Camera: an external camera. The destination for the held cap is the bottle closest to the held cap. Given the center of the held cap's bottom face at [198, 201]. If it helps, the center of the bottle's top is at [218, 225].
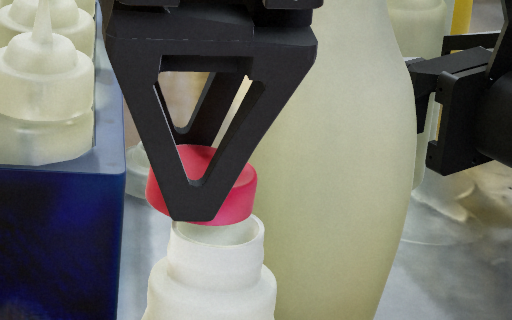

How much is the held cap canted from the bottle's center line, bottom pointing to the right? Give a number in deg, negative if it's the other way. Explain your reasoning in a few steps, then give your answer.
Bottom at [198, 201]
10 mm back along its center line: [203, 175]
If it were straight, that would be at [201, 175]
The difference has a component of 2.3 px to the right
At about 2.86 px/mm, that's 2.3 / 2.86 = 0.8 mm
Its top leans asin(0.8 / 10) = 5° that way, so its bottom points to the left
Answer: -5
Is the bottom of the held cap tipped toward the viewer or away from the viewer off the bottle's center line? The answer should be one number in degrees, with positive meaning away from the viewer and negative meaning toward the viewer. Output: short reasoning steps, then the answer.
If it were straight, the held cap would be seen about 64° from end-on
It's seen about 65° from end-on
Its top leans 65 - 64 = 1° away from the viewer, so its bottom points toward the viewer
Answer: -1
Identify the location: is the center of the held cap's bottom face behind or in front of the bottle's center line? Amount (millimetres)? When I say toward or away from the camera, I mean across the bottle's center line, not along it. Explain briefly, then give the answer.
Bottom at [198, 201], bottle at [218, 225]
Gap along the axis ≈ 3.5 mm
Pushed straight on, it lands at [198, 209]
Its miss has a component of 13.9 px away from the viewer
Scale that way ≈ 1.29 px/mm
Offset = 13.9 / 1.29 = 10.8 mm
Answer: behind, 10.8 mm
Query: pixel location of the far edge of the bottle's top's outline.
[219, 204]
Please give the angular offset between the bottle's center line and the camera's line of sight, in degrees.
63°
